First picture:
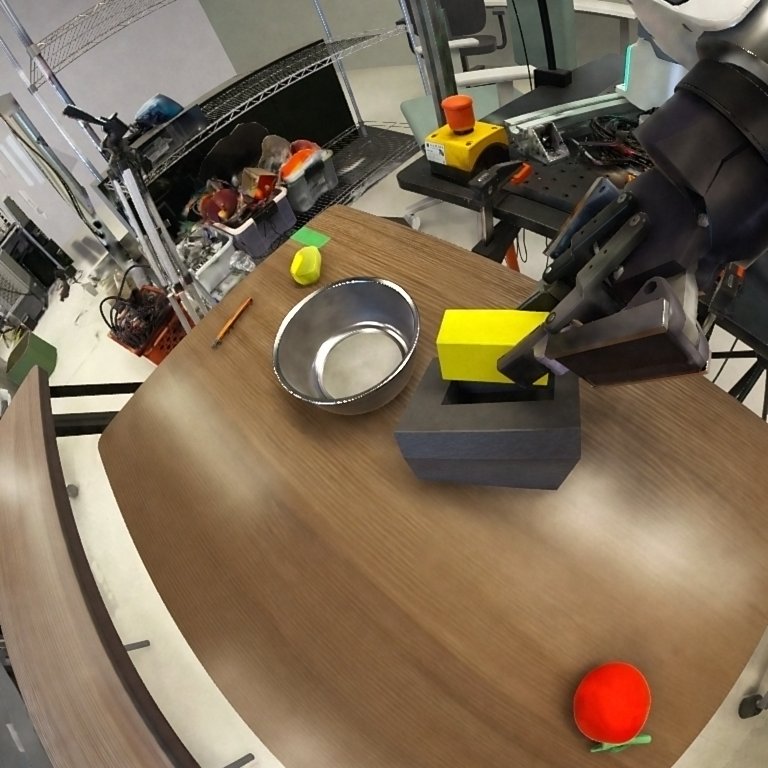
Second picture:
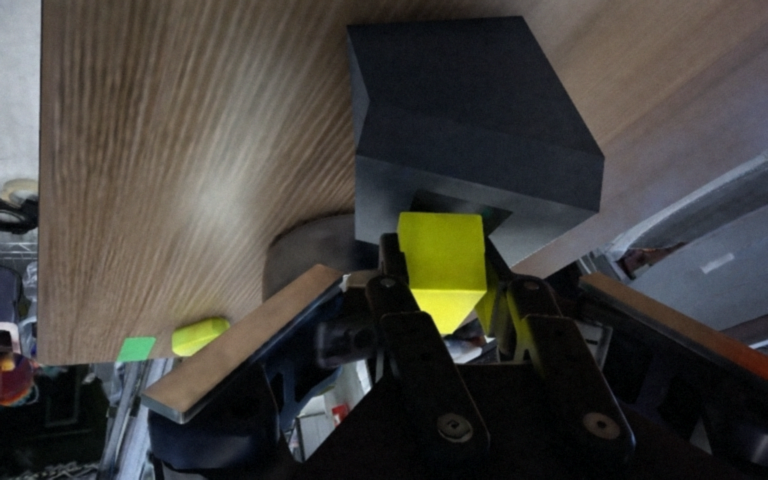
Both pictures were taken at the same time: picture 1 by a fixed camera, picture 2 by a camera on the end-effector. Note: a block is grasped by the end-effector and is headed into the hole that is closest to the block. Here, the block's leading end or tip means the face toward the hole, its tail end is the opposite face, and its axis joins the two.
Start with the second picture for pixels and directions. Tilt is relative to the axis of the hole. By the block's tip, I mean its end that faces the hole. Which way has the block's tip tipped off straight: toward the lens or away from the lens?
Away from the lens, by 8.8°.

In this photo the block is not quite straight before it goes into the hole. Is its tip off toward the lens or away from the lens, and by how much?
Away from the lens, 8.8°

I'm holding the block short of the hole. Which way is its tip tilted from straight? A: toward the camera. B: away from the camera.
B

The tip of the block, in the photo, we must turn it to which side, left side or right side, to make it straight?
right

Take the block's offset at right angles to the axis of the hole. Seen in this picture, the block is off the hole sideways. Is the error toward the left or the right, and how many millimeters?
Toward the left, 6 mm

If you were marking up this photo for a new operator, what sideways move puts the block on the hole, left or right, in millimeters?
Right, 6 mm

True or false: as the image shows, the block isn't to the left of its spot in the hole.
False
